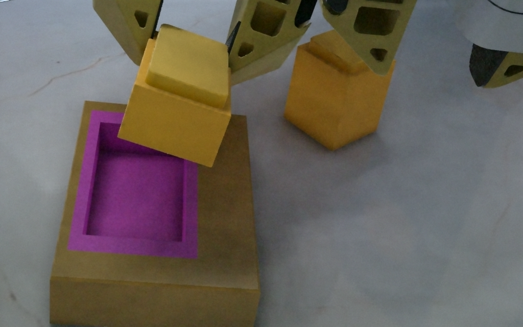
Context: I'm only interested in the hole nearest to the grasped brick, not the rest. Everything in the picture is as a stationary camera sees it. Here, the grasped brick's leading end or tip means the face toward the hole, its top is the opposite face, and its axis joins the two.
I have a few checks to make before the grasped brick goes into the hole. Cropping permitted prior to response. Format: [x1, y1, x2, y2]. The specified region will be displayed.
[10, 10, 280, 280]
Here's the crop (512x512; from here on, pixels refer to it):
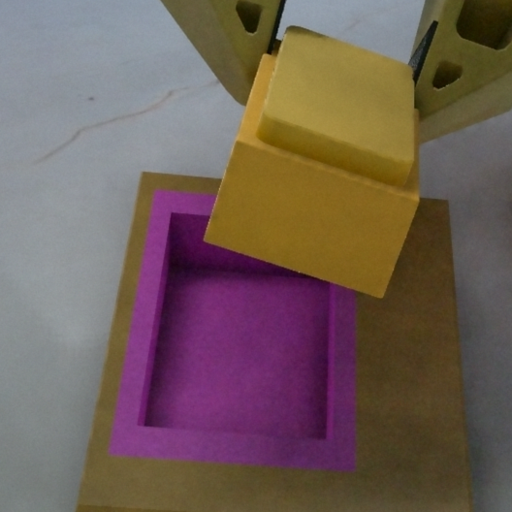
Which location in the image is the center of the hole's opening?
(245, 317)
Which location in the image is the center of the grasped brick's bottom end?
(305, 202)
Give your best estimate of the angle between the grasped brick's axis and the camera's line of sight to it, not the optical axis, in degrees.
69 degrees
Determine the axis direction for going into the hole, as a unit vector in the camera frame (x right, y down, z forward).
[-0.15, 0.79, 0.59]
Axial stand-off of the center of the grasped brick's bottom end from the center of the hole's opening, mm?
26.3 mm
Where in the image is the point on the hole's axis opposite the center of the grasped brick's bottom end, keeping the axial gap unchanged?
(255, 206)
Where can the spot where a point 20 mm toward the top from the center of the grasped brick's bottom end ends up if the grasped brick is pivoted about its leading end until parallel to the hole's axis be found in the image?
(315, 111)
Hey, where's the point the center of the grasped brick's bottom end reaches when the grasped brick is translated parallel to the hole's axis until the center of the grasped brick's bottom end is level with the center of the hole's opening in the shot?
(293, 312)
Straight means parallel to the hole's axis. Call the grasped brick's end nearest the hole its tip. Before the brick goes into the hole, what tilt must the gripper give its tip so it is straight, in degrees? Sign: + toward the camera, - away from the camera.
-12°
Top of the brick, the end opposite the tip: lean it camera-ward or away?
Camera-ward
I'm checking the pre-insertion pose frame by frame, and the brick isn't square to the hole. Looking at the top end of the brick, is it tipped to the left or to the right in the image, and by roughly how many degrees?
To the right, about 12°
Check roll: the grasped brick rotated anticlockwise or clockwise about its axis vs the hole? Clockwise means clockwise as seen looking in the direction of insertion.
Clockwise
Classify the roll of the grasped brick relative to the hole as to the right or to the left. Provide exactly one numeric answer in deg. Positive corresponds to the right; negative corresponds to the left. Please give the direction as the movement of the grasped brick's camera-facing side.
-5
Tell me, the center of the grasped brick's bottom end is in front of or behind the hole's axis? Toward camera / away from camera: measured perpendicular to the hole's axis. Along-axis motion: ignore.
Behind
